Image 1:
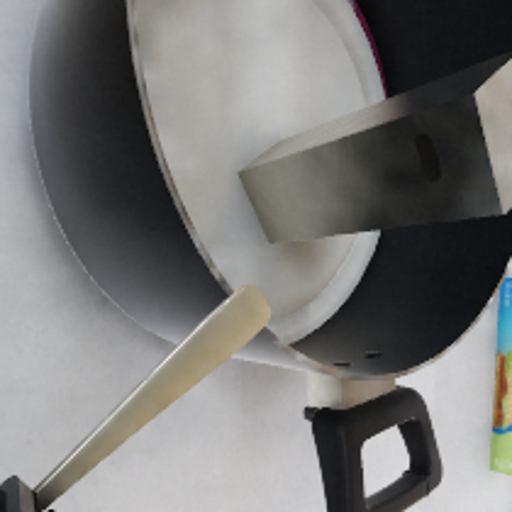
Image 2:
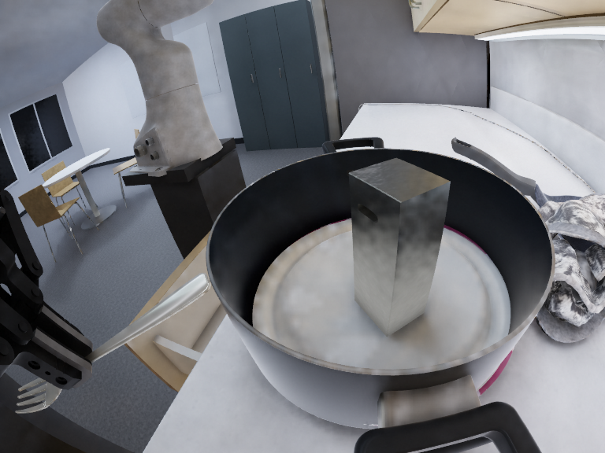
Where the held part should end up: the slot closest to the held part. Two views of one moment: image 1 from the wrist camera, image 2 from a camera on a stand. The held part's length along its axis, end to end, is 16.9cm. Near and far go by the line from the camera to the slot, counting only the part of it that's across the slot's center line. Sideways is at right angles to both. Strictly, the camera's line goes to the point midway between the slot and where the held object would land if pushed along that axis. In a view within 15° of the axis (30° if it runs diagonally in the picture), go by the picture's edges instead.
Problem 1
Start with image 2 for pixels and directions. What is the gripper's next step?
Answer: Swing the held part's back end 12.5° up in the image and 2.4° towards the camera, pivoting on its leading end. Move the held part 3.6 mm towards the camera. Then slide it straight in.
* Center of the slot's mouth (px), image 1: (428, 157)
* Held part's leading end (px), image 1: (262, 298)
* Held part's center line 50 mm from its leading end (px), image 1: (131, 417)
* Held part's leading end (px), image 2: (207, 278)
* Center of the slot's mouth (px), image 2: (367, 212)
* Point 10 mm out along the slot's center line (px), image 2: (351, 218)
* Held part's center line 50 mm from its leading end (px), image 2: (130, 331)
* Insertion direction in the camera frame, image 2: [0.89, -0.35, 0.28]
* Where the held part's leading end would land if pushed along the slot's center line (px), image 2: (365, 215)
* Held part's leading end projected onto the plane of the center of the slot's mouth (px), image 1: (417, 154)
